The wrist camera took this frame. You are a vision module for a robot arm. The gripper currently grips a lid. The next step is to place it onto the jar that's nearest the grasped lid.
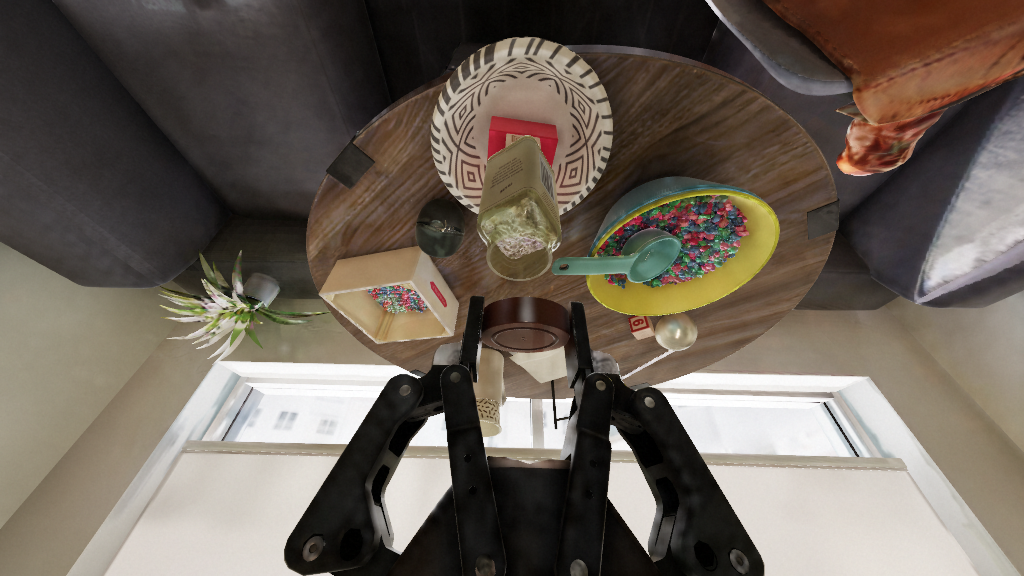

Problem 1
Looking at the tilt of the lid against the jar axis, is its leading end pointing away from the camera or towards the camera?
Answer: towards
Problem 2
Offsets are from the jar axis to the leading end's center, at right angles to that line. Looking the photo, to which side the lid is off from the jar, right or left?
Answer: Right
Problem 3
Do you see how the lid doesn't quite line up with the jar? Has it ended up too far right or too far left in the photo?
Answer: It's ended up too far right.
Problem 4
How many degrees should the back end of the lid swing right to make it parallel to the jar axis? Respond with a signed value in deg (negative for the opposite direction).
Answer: 1
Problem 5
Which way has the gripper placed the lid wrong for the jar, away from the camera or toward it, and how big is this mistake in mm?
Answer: Away from the camera, 4.0 mm.
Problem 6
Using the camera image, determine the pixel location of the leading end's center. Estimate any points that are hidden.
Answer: (524, 316)
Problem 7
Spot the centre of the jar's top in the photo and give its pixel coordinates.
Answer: (519, 259)
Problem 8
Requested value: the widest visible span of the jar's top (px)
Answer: 66 px
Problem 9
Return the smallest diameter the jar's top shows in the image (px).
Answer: 47 px
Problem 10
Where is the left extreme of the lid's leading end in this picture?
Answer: (481, 315)
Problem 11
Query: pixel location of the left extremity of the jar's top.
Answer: (486, 259)
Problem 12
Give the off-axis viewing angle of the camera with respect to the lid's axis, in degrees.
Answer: 67°
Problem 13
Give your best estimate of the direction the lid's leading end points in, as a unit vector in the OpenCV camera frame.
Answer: [0.03, -0.87, 0.48]
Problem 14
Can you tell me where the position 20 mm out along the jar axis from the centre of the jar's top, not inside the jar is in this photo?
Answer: (518, 285)
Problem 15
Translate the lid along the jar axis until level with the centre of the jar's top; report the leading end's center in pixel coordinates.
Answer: (525, 264)
